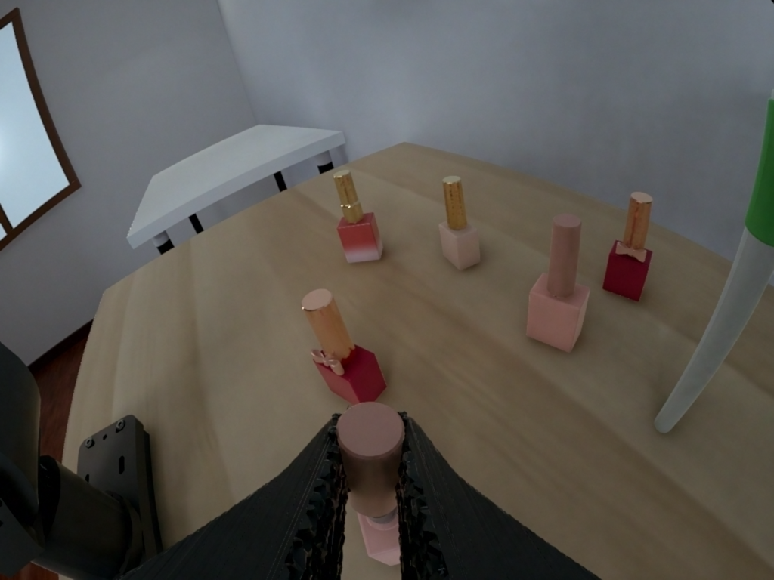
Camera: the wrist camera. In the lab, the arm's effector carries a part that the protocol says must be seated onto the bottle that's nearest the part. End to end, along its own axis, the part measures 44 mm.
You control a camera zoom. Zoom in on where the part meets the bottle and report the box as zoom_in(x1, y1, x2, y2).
zoom_in(310, 430, 440, 560)
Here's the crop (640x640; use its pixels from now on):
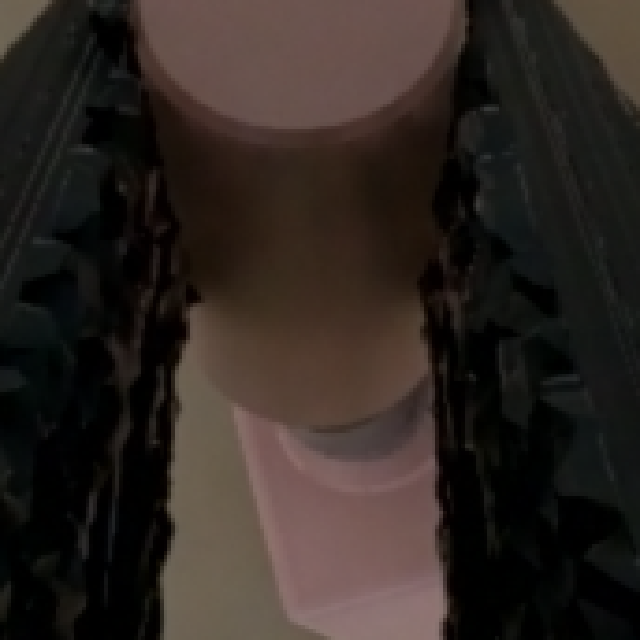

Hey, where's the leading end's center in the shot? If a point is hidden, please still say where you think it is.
(314, 308)

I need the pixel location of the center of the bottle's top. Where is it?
(333, 371)

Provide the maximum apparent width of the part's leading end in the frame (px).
262 px

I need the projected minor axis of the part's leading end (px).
231 px

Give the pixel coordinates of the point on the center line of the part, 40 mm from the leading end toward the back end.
(298, 33)

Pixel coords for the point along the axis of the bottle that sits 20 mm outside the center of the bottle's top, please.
(258, 290)

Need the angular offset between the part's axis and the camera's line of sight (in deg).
19°

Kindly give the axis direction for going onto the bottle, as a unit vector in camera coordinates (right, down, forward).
[0.21, 0.76, 0.61]

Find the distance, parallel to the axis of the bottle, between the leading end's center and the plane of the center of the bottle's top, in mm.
13.0 mm

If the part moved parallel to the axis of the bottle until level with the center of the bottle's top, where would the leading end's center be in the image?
(358, 359)

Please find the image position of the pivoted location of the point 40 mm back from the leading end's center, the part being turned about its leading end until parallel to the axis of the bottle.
(106, 57)

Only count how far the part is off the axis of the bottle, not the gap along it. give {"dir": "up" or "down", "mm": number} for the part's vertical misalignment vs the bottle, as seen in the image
{"dir": "up", "mm": 0.8}

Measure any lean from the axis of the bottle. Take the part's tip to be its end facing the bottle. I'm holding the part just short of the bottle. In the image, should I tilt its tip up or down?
Up
